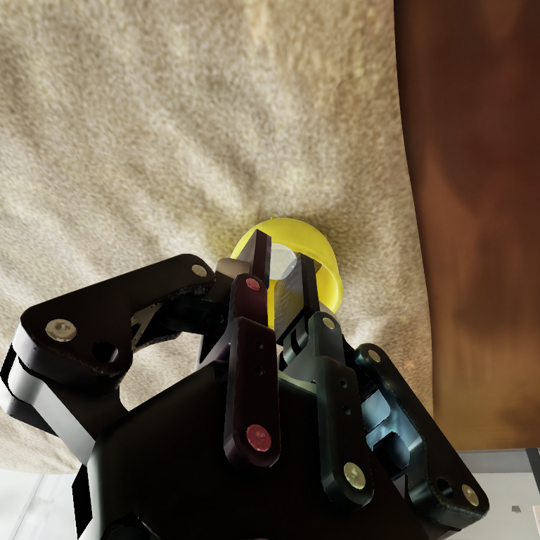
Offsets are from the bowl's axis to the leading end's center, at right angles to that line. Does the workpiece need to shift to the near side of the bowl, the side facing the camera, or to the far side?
far

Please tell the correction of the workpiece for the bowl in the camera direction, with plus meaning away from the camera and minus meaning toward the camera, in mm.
+27 mm

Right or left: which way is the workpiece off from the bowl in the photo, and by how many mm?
Left, 5 mm

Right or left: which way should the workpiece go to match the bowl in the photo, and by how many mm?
Right, 5 mm

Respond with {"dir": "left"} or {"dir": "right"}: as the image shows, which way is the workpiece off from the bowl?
{"dir": "left"}
